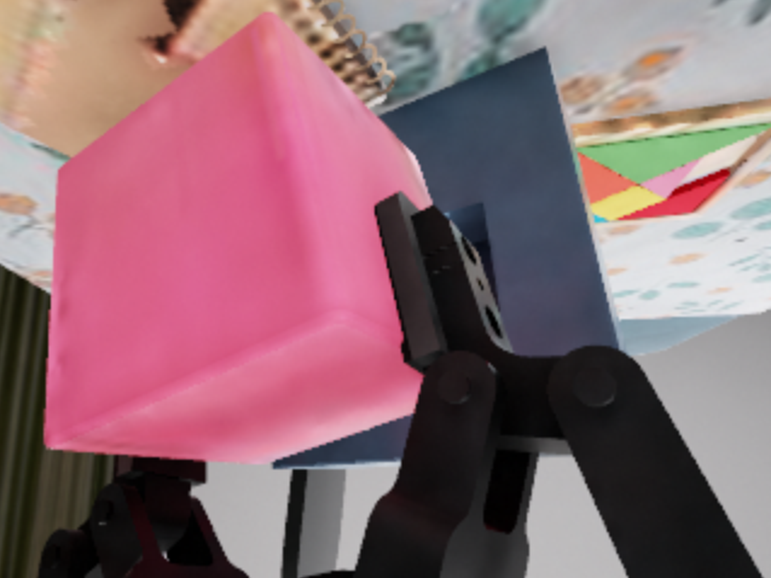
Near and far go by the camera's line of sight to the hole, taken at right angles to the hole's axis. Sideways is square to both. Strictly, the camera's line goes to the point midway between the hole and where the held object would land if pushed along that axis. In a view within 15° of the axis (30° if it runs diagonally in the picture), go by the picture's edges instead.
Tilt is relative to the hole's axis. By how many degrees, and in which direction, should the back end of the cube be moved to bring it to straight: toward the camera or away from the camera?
2°, toward the camera

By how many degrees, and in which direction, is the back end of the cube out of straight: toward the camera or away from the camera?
2°, away from the camera

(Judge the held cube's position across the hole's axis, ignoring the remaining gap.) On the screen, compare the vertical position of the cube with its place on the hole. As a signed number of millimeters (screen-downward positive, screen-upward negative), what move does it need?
-12.1 mm

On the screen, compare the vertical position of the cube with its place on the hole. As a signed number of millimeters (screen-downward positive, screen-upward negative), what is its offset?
+12.1 mm

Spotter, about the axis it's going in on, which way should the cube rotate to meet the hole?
Clockwise

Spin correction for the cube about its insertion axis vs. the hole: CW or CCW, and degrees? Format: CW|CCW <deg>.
CW 12

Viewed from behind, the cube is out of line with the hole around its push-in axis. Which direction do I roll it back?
Clockwise

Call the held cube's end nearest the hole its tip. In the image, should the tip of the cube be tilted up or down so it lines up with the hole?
up

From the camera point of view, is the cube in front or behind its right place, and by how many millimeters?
In front, 17.9 mm

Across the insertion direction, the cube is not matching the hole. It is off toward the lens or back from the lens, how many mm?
Toward the lens, 17.9 mm.

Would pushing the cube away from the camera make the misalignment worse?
No
